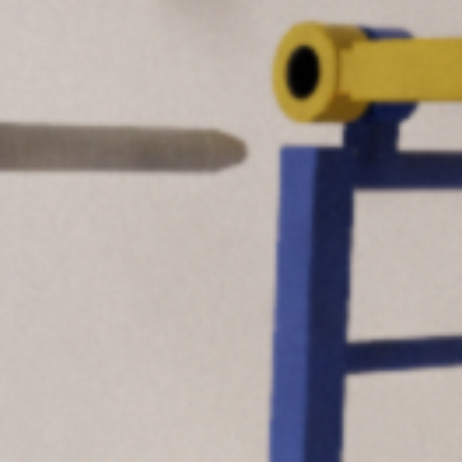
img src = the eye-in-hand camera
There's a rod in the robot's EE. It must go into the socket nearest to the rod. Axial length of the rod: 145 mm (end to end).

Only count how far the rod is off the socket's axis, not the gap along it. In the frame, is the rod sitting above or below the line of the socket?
Below
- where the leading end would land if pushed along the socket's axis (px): [316, 152]
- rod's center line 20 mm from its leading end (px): [129, 149]
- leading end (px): [238, 151]
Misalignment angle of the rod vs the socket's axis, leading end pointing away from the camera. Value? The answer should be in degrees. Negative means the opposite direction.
6
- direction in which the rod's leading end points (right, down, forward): [0.76, -0.11, 0.64]
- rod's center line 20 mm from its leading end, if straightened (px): [120, 150]
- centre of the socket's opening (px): [302, 72]
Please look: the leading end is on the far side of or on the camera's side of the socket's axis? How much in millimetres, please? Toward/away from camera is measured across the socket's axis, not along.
camera's side, 3.8 mm
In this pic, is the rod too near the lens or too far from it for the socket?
Too near
